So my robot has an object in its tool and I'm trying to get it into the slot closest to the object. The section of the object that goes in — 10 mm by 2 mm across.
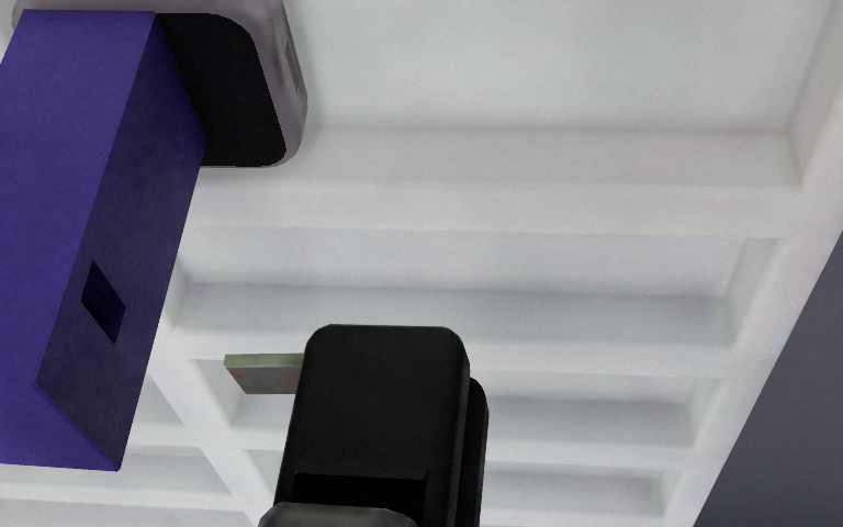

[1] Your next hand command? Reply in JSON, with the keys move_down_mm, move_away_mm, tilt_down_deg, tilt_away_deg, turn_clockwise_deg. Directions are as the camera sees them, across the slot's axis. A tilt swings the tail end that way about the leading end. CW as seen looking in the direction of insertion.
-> {"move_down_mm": -9.7, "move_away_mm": 6.7, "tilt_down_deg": 4, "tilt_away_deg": 4, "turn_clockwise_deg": 1}

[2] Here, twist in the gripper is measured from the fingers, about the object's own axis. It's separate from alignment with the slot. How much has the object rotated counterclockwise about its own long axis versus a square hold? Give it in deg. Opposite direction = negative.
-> 1

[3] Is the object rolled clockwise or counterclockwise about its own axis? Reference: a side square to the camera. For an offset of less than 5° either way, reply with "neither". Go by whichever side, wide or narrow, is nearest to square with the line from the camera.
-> Clockwise

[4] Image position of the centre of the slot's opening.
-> (104, 303)

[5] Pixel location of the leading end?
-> (235, 375)

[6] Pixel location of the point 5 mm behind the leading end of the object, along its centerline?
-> (267, 374)

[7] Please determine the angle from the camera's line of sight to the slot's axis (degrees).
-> 66°

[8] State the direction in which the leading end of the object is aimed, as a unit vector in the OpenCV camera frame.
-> [-0.99, 0.03, 0.16]

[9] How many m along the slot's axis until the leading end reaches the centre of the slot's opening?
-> 0.0239 m

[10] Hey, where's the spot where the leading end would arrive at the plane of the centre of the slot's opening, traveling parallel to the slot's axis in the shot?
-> (79, 366)
